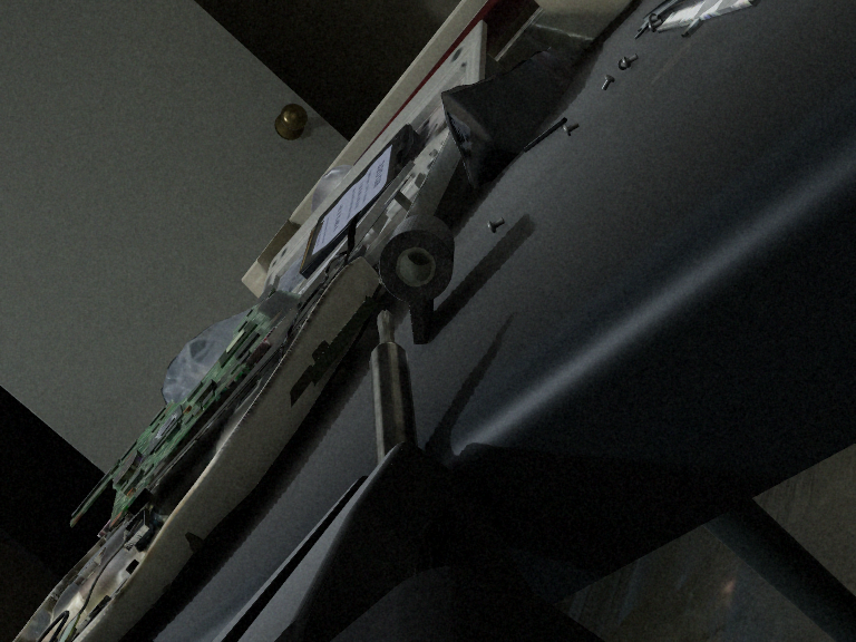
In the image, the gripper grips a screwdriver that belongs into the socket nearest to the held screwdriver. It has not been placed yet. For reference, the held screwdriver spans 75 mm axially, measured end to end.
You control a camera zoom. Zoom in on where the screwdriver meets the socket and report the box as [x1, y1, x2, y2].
[260, 180, 480, 400]
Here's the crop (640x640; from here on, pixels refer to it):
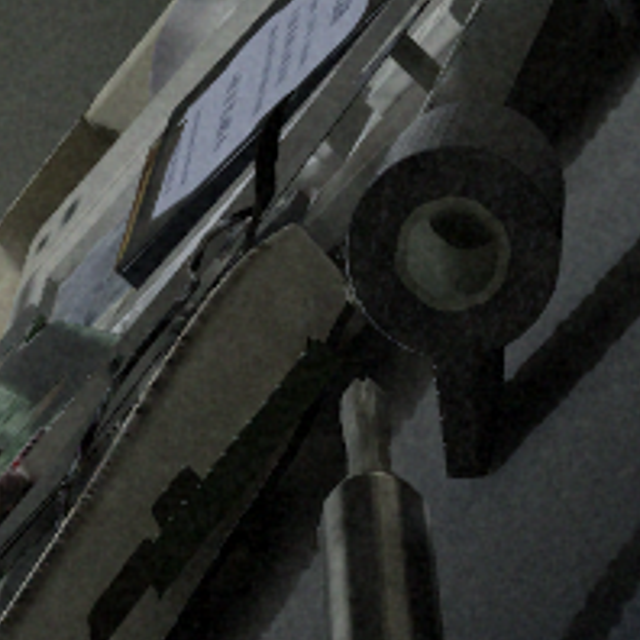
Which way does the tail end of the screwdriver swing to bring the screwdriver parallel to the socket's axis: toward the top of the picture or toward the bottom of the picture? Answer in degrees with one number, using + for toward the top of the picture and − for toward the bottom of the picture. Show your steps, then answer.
Leading end at [362, 385]
20 mm back along its center line: [378, 568]
If it were straight, that would be at [338, 444]
The difference has a component of 130.3 px toward the bottom of the picture
At about 16.1 px/mm, that's 130.3 / 16.1 = 8.1 mm
Its tail end leans asin(8.1 / 20) = 24° that way, so its leading end points toward the top of the picture
=> 24
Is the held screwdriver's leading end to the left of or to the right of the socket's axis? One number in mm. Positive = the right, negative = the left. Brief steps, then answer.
Leading end at [362, 385], socket at [452, 253]
Gap along the axis ≈ 65.1 mm
Pushed straight in, it lands at [417, 253]
Its miss has a component of 34.7 px to the left
Scale that way ≈ 11.34 px/mm
Offset = 34.7 / 11.34 = 3.1 mm
=> -3.1
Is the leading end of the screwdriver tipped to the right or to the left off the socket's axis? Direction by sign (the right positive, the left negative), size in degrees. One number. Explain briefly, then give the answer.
Leading end at [362, 385]
20 mm back along its center line: [378, 568]
If it were straight, that would be at [338, 444]
The difference has a component of 36.8 px to the right
At about 16.46 px/mm, that's 36.8 / 16.46 = 2.2 mm
Its tail end leans asin(2.2 / 20) = 6° that way, so its leading end points to the left
=> -6
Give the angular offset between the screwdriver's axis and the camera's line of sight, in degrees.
34 degrees
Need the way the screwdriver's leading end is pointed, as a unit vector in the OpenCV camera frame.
[-0.08, -0.57, 0.82]
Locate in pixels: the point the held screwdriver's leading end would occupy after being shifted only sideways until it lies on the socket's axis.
[408, 385]
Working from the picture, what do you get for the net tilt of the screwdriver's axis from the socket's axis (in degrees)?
25 degrees
